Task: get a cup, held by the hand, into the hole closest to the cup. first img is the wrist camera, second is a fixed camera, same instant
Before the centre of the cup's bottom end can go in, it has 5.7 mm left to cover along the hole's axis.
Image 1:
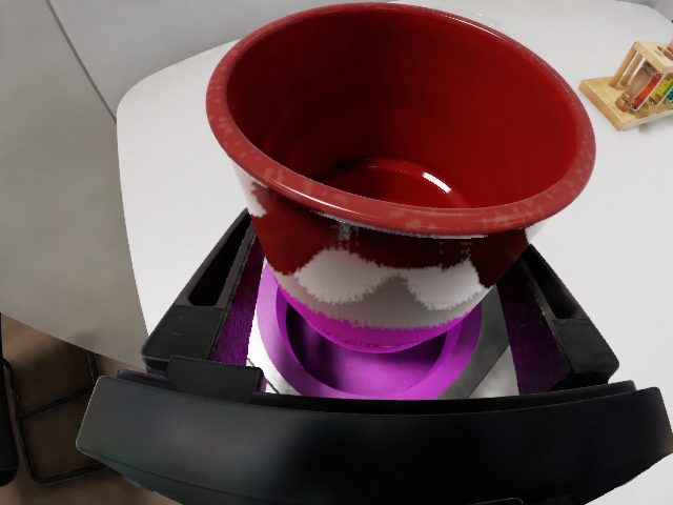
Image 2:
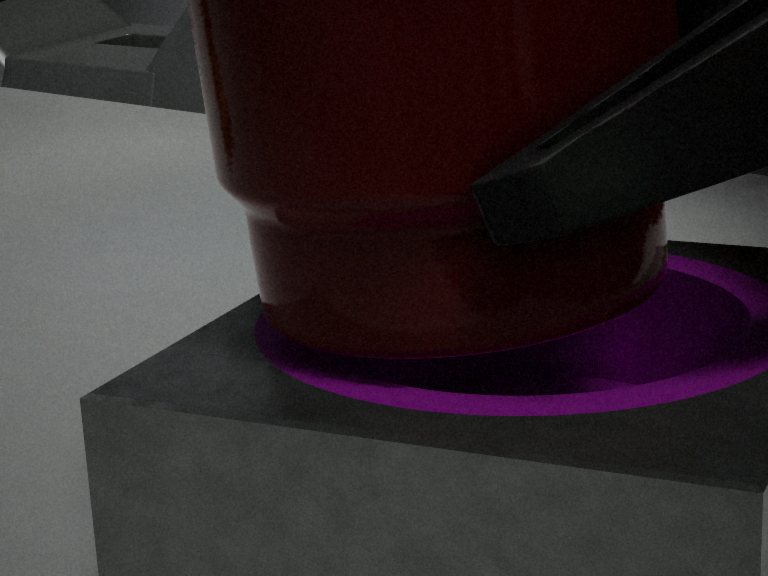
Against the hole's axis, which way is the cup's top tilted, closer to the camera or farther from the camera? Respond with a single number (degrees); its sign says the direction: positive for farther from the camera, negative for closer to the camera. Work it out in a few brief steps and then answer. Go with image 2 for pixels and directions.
If it were straight, the cup would be seen about 73° from end-on
It's seen about 72° from end-on
Its top leans 73 - 72 = 1° closer to the camera, so its bottom points farther from the camera
Answer: -1
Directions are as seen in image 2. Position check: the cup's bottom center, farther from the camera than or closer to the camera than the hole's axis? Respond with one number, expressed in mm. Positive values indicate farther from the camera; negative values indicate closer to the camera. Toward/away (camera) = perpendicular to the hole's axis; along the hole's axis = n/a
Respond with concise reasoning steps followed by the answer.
Image 2: bottom at (464, 289), hole at (523, 315)
Image 1: bottom at (375, 269), hole at (371, 298)
Let g be the gap along the axis, d the offset away from image 2's camera, and s the offset to the right in image 2
s ≈ -10.1 mm
In image 2 it looks 4.5 mm out along the axis: 0.95 g + 0.31 d + 0.01 s = 4.5
In image 1 it looks -0.6 mm across the axis (right is positive): 0.98 d - 0.21 s = -0.6
Solving: g = 5.7 mm, d = -2.8 mm
Answer: -2.8
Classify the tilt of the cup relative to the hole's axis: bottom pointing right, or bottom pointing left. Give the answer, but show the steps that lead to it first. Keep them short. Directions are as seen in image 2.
Bottom at (464, 289)
30 mm back along its center line: (444, 117)
If it were straight, that would be at (459, 116)
The difference has a component of 14.9 px left
At about 6.06 px/mm, that's 14.9 / 6.06 = 2.5 mm
Its top leans asin(2.5 / 30) = 5° that way, so its bottom points right
Answer: right
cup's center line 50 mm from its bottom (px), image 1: (391, 185)
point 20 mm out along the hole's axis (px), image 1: (374, 280)
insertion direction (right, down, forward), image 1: [0.03, 0.44, 0.90]
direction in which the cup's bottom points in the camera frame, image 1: [0.01, 0.51, 0.86]
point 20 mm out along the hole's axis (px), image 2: (521, 203)
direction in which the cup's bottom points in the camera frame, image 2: [0.12, 0.95, 0.29]
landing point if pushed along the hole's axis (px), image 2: (465, 321)
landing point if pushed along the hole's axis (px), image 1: (374, 274)
